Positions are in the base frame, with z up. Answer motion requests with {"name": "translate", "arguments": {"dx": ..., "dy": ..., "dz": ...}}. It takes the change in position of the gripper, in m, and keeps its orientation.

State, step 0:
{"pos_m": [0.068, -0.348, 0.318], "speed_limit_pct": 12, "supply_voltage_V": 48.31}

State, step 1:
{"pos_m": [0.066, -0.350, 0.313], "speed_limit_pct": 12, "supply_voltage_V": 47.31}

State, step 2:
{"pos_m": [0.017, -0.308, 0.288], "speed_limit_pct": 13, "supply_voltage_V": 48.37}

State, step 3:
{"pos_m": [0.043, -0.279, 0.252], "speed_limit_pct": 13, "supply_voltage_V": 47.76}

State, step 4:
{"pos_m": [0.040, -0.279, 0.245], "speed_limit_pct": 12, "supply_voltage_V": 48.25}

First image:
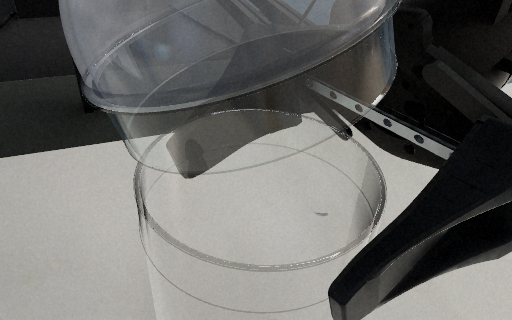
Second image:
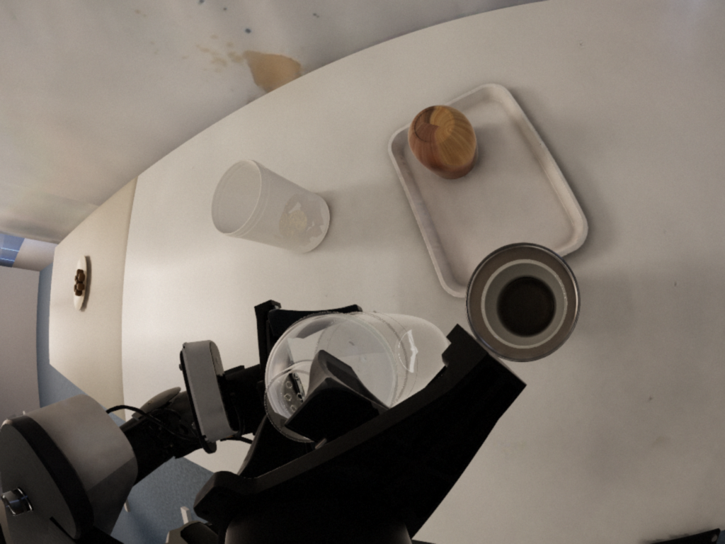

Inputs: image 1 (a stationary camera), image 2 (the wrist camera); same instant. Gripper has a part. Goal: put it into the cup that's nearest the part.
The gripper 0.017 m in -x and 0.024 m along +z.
{"name": "translate", "arguments": {"dx": -0.017, "dy": 0.000, "dz": 0.024}}

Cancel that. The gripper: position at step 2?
[0.017, -0.308, 0.288]
